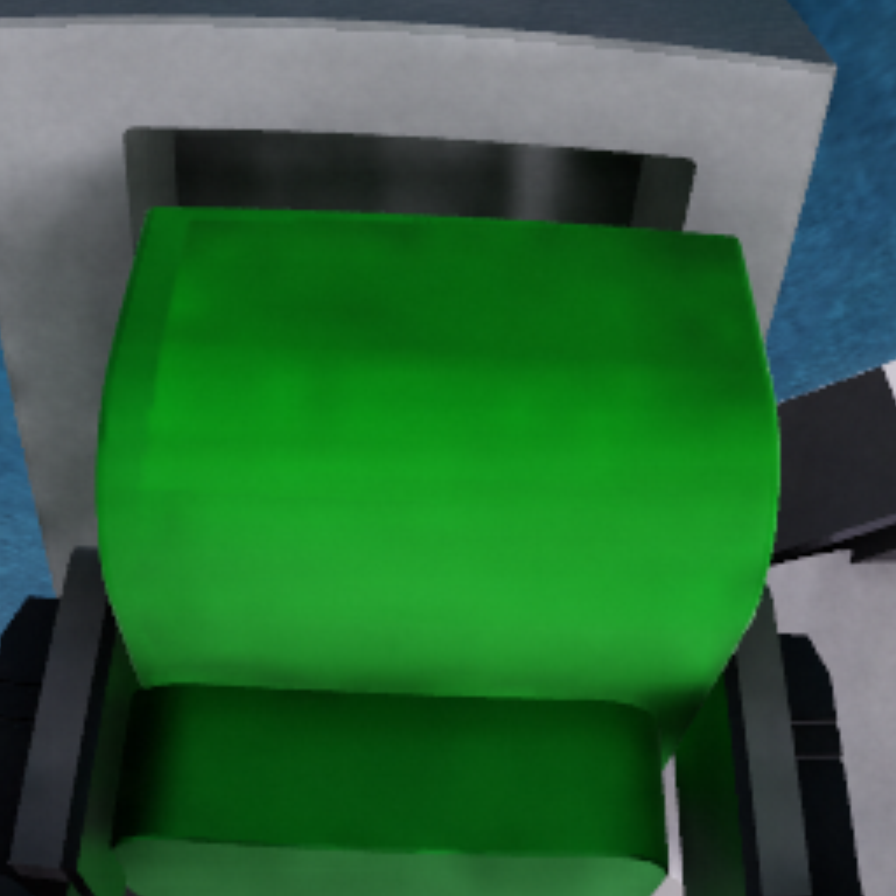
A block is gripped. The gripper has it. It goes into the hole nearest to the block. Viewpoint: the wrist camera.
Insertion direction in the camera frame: [0.00, -0.67, 0.74]
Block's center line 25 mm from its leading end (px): (426, 591)
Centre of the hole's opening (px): (396, 375)
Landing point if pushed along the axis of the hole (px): (430, 373)
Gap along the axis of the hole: 7.4 mm
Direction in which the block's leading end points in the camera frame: [0.02, -0.81, 0.59]
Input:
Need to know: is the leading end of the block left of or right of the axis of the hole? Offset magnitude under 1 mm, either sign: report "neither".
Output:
Right
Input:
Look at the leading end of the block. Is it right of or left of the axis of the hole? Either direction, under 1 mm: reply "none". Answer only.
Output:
Right
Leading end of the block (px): (430, 410)
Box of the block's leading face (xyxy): [145, 203, 742, 558]
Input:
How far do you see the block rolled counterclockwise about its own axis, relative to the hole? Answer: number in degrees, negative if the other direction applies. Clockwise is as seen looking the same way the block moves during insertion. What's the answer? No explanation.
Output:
1
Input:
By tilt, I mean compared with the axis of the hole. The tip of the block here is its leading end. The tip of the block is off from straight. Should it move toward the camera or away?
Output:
away
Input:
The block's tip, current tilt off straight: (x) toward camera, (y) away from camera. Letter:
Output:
x
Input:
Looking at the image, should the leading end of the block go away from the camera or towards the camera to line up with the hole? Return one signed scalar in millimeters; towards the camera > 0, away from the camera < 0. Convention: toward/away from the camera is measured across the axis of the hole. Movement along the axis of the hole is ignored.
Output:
-0.5
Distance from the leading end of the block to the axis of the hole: 4.3 mm
